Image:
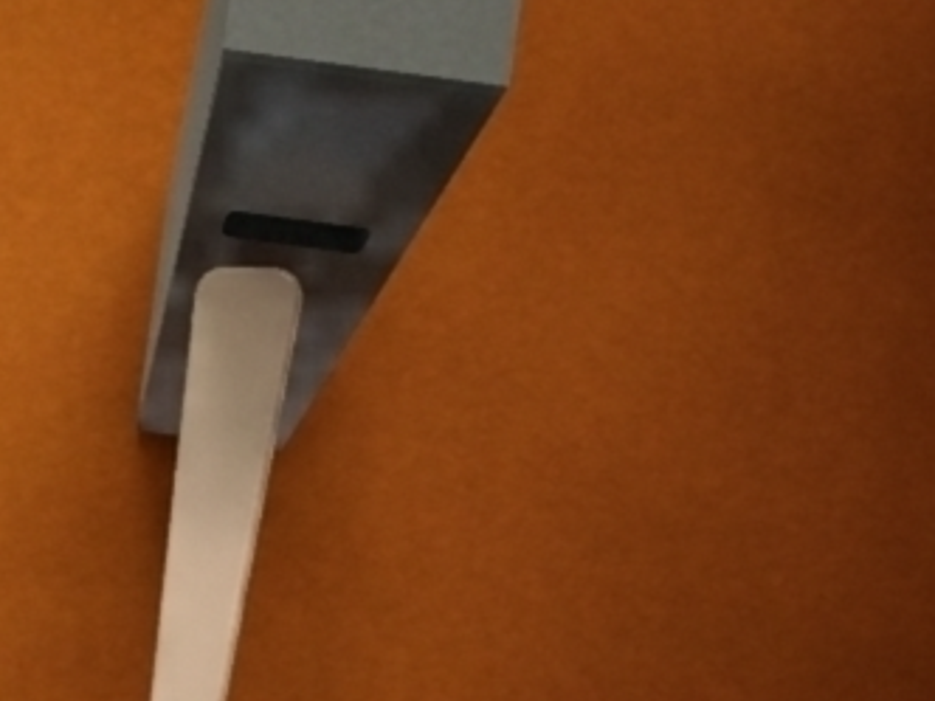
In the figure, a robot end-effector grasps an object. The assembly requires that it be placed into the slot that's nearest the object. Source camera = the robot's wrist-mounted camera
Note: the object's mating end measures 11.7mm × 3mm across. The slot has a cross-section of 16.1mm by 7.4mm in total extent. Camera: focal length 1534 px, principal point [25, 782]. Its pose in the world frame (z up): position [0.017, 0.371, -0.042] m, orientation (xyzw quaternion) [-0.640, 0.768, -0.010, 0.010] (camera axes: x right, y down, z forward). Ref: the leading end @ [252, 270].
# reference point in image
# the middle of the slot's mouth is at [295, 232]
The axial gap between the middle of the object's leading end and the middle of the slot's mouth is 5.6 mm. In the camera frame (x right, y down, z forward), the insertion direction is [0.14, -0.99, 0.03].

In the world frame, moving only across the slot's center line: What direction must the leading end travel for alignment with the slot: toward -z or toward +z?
-z

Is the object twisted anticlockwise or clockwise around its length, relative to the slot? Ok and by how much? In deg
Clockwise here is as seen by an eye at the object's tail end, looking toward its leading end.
anticlockwise, 17 degrees

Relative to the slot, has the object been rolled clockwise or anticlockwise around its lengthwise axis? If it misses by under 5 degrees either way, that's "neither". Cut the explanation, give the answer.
anticlockwise

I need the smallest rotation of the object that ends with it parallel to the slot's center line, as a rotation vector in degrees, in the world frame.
[0, -1, 1]

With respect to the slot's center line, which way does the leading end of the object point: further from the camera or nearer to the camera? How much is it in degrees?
further, 1 degree

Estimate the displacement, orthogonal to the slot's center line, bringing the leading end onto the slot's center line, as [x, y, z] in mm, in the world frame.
[-1.4, -4.1, -1.6]

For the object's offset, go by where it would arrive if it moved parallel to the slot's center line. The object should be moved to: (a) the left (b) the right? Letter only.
b

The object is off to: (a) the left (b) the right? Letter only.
a

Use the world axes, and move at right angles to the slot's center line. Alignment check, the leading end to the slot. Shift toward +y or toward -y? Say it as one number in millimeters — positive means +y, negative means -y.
-4.1

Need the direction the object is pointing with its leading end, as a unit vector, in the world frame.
[0.94, -0.33, -0.02]
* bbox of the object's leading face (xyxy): [202, 264, 302, 277]
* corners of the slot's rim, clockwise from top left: [227, 209], [373, 229], [360, 254], [220, 235]
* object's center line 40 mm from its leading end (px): [199, 624]
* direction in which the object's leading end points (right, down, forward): [0.15, -0.99, 0.05]
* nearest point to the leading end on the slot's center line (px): [288, 281]
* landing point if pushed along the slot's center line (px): [259, 221]
